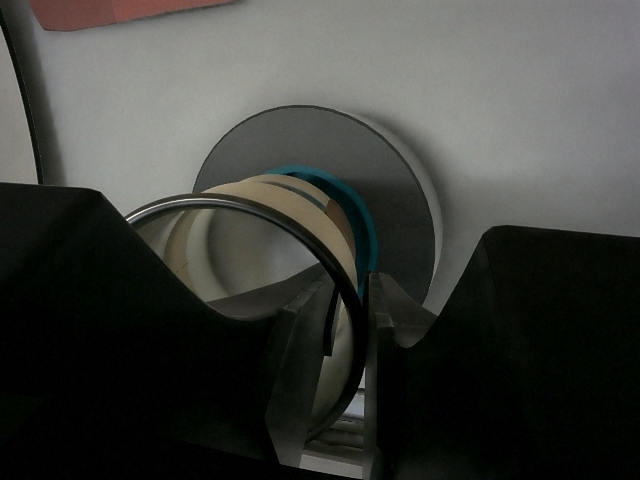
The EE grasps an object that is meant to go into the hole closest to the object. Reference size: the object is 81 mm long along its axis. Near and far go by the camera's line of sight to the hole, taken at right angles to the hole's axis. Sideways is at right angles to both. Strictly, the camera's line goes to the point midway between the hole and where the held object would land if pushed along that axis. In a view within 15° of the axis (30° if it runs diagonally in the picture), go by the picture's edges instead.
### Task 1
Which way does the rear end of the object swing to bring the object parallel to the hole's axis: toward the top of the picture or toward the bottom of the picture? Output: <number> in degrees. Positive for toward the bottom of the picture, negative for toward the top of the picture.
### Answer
-11
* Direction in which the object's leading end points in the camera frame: [0.11, -0.29, 0.95]
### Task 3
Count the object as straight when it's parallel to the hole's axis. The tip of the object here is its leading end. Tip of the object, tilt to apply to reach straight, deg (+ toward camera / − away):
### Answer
11°
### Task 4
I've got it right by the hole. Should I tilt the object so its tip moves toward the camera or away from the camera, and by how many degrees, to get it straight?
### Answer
Tip toward the camera, 11°
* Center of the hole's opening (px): [297, 244]
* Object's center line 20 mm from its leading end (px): [268, 262]
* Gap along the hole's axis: 13.0 mm
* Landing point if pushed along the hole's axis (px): [290, 241]
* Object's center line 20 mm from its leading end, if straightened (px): [255, 259]
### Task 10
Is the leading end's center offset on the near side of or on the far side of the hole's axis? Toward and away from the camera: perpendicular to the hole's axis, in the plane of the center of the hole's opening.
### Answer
Far side
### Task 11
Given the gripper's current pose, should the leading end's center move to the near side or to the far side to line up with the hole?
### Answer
Near side
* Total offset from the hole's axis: 3.9 mm
